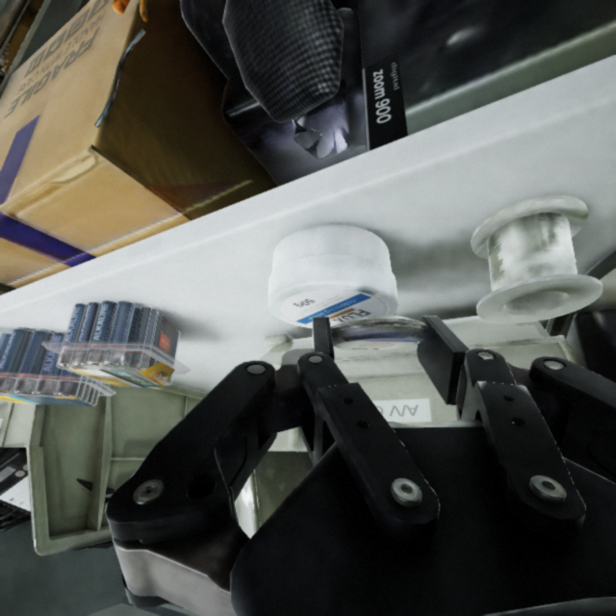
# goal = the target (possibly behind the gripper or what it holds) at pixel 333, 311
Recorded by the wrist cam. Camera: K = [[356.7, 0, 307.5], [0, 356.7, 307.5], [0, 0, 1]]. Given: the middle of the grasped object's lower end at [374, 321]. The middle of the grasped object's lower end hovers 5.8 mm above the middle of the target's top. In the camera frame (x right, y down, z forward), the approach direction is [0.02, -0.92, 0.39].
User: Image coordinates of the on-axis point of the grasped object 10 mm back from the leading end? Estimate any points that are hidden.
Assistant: [376, 343]
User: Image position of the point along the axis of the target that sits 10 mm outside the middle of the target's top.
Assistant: [333, 332]
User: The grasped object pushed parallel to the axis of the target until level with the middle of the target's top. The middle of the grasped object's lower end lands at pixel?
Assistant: [374, 309]
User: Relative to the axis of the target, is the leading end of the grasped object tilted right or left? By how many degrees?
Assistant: Left, 1°
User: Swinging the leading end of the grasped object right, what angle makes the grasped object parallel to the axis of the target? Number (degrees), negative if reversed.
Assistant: 1
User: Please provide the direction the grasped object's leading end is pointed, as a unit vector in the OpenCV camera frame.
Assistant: [-0.02, -0.97, 0.25]
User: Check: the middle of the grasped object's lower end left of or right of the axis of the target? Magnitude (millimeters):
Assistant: Right, 18.4 mm
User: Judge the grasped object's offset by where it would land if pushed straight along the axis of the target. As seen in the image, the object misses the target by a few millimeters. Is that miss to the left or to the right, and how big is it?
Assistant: To the right, 18.4 mm
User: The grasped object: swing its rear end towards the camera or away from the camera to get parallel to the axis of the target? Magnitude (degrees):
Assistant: Towards, 9°
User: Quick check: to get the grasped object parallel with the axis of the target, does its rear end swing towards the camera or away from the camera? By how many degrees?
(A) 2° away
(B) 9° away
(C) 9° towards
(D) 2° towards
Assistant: C
